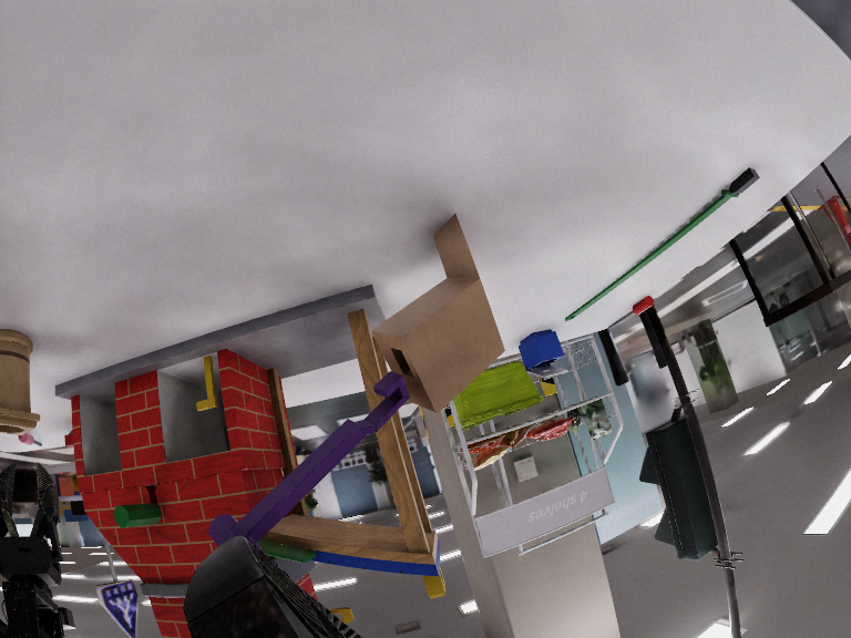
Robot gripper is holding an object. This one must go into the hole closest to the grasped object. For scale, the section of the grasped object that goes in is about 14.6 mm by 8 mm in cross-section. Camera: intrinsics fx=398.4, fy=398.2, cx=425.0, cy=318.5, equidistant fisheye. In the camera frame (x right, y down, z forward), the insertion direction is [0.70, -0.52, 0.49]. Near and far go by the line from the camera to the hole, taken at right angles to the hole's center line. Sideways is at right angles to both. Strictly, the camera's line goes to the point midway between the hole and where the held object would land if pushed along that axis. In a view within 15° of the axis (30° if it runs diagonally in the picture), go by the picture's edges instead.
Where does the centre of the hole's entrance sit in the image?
(402, 362)
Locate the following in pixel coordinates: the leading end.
(400, 384)
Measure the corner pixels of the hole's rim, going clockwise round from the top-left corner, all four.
(390, 347), (401, 350), (414, 378), (403, 374)
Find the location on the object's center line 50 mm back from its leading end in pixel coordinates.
(325, 457)
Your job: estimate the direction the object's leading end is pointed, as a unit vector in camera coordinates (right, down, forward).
[0.60, -0.55, 0.59]
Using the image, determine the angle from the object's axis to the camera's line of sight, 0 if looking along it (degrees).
63°
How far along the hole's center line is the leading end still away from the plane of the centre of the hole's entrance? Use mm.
6.9 mm
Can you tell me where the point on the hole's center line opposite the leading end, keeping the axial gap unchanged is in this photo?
(391, 371)
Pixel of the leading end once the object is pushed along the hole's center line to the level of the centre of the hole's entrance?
(410, 375)
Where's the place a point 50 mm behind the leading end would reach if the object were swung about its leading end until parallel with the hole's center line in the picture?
(316, 450)
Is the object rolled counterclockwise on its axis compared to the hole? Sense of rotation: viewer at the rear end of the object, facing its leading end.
no
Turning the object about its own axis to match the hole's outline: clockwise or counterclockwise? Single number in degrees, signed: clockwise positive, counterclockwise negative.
-11
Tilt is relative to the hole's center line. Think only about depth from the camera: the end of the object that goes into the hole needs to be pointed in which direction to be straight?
Toward the camera
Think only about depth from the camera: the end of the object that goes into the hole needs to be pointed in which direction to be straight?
Toward the camera
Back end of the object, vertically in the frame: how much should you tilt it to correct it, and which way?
5°, up
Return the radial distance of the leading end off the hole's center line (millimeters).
7.6 mm
